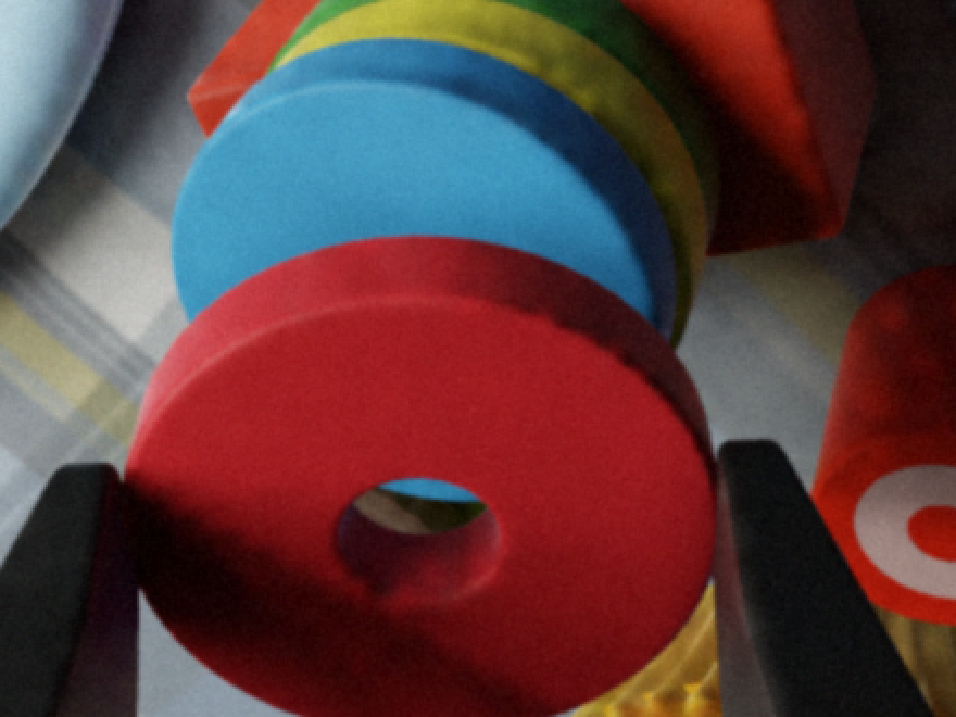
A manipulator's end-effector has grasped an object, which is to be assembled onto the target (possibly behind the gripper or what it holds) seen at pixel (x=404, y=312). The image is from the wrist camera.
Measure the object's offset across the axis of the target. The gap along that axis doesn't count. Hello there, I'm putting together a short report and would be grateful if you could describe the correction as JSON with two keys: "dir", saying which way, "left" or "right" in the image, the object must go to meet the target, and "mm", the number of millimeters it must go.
{"dir": "left", "mm": 7.1}
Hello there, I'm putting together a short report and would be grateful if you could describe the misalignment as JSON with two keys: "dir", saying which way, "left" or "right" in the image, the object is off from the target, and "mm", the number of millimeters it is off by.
{"dir": "right", "mm": 7.1}
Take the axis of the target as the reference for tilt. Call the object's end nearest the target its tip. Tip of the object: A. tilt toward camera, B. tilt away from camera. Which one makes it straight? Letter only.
A
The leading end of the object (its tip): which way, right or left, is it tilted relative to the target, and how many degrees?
Left, 15°
